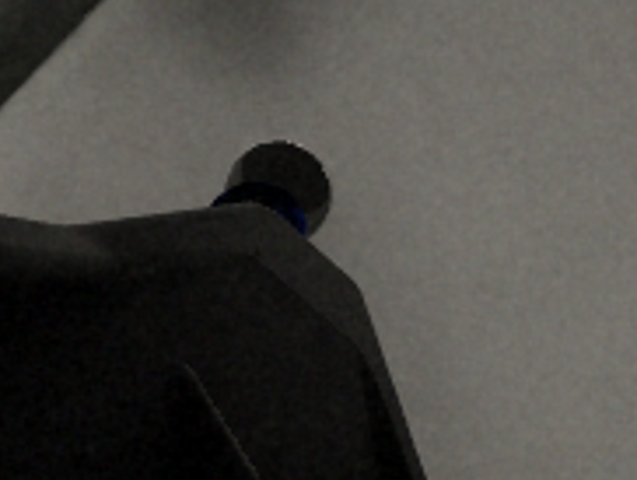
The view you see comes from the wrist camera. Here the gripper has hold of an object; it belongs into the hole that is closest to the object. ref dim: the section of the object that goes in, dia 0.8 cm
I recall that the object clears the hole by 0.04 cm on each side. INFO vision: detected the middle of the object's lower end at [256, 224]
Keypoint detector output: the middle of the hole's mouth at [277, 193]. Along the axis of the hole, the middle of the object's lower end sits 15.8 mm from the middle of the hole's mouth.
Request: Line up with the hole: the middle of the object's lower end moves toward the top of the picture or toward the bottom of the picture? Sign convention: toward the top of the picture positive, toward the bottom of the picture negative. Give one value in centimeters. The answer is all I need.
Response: -0.03
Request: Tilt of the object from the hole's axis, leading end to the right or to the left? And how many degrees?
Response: Unclear from this view: somewhere between 27° left and 18° right. I'd look again from closer, or from another side.
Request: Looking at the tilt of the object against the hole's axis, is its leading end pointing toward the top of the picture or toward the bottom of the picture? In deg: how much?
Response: Unclear from this view: somewhere between 41° up and 4° down. A closer look or another angle would help.
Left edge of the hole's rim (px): [225, 192]
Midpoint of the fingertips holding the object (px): [215, 300]
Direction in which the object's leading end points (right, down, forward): [0.06, -0.36, 0.93]
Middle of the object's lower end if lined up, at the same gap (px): [260, 227]
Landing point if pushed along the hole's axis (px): [274, 190]
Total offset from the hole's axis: 0.04 cm
